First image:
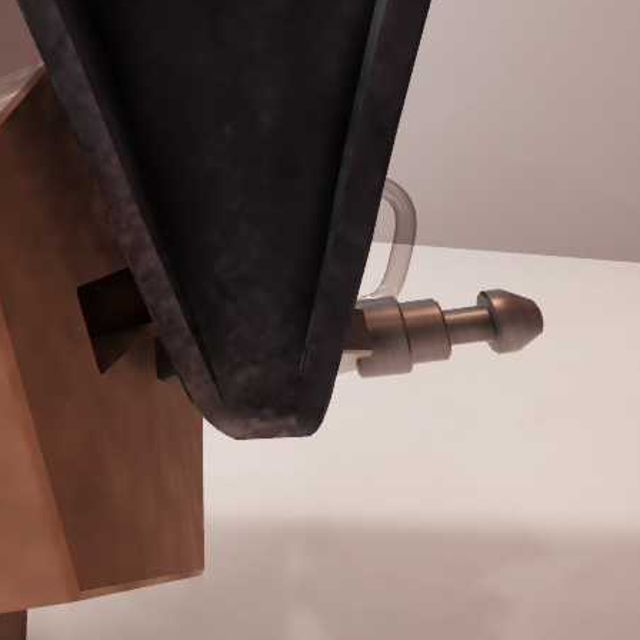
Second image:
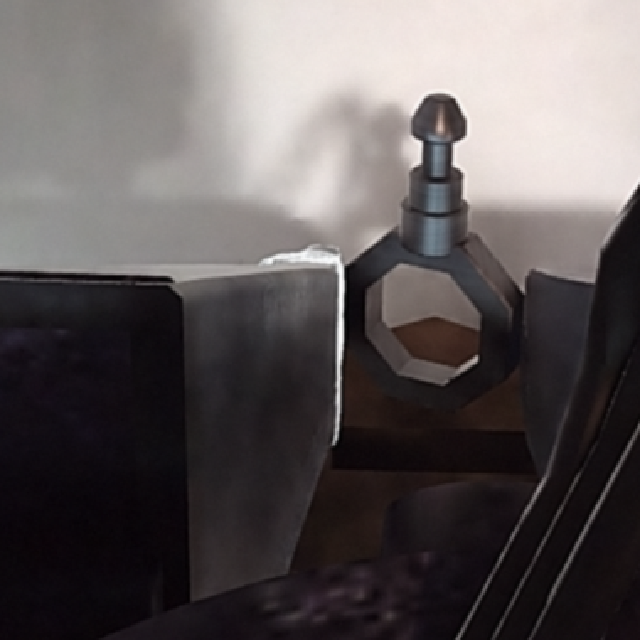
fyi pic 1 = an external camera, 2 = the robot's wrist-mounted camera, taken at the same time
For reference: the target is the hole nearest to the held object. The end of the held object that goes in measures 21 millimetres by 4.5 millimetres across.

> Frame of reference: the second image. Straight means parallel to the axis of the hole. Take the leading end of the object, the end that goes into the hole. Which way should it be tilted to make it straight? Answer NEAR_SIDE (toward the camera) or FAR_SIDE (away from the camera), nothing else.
FAR_SIDE
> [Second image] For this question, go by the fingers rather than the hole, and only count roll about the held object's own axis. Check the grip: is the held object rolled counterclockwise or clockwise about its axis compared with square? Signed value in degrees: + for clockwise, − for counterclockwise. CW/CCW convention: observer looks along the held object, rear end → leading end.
24.6
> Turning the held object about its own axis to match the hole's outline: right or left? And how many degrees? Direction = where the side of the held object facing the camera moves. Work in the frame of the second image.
24.0 degrees right
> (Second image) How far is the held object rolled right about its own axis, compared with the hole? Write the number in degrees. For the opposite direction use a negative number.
-24.0
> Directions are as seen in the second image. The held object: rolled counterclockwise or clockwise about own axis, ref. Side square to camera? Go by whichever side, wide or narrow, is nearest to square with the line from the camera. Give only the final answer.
Clockwise
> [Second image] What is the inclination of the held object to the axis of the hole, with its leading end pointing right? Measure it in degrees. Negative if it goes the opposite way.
0.0
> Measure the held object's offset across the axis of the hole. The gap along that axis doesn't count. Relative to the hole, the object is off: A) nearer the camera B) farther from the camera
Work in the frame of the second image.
B
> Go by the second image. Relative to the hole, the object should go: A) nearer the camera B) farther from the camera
A
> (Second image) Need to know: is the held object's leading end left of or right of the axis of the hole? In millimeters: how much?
1.5 mm left
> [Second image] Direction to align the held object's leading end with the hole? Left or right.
Right
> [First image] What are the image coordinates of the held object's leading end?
(167, 363)
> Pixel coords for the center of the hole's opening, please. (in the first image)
(127, 306)
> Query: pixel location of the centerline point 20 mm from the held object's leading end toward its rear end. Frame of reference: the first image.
(356, 339)
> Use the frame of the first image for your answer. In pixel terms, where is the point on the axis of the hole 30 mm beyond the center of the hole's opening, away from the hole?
(410, 228)
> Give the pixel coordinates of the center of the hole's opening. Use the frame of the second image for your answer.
(436, 450)
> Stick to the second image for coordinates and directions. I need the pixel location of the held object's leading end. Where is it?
(426, 397)
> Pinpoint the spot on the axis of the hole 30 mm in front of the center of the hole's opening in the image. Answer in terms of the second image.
(449, 216)
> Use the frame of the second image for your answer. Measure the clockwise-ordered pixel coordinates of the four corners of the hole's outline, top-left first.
(331, 426), (541, 431), (546, 475), (327, 469)
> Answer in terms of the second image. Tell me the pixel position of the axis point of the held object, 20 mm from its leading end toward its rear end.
(433, 240)
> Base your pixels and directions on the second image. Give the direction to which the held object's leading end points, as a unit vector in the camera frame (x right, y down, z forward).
[-0.05, 0.89, 0.45]
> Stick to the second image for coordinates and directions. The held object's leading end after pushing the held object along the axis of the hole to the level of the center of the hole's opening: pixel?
(425, 411)
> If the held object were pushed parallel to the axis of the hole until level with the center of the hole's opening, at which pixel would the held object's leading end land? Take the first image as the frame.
(149, 368)
